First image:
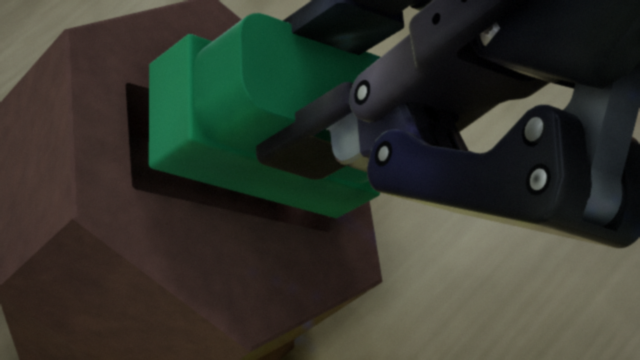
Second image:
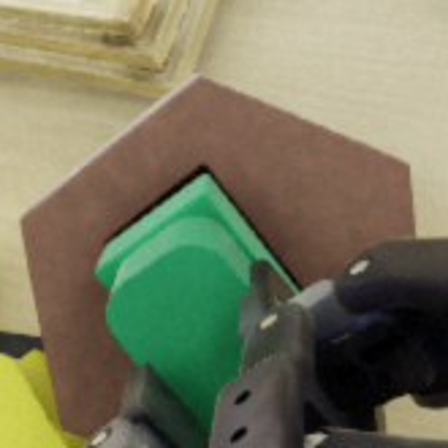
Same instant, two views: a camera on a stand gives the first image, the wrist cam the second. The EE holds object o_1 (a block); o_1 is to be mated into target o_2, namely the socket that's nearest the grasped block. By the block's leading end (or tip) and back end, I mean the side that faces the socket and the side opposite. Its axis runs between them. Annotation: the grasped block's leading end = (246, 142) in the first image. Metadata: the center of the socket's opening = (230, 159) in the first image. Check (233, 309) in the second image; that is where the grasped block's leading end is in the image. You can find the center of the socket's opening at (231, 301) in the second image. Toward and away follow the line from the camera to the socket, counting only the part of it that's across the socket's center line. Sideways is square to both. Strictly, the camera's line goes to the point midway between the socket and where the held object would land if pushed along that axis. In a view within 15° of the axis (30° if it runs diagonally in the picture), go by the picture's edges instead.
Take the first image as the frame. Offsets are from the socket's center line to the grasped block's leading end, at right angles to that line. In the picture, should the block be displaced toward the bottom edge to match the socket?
Yes
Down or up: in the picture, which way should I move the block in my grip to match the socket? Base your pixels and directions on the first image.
down
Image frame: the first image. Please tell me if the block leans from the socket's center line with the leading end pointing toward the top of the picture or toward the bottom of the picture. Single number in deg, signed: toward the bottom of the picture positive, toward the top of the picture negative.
-5
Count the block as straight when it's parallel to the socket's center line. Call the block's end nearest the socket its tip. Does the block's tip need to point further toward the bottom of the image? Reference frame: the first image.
Yes
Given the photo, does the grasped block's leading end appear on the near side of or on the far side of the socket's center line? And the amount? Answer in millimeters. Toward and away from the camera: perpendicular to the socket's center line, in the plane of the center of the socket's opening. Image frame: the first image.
0.2 mm to the near side
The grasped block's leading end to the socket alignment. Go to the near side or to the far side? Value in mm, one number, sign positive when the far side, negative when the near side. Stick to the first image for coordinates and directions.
0.2
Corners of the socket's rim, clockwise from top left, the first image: (125, 81), (316, 134), (330, 233), (132, 188)
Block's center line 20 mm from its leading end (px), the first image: (291, 114)
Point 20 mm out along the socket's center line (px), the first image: (271, 125)
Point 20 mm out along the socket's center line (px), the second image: (237, 325)
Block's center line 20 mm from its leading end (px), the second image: (234, 342)
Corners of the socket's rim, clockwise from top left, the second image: (99, 243), (204, 162), (355, 355), (256, 429)
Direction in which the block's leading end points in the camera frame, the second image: [-0.04, -0.26, 0.97]
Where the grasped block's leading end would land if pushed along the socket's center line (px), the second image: (230, 299)
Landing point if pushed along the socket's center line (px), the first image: (228, 158)
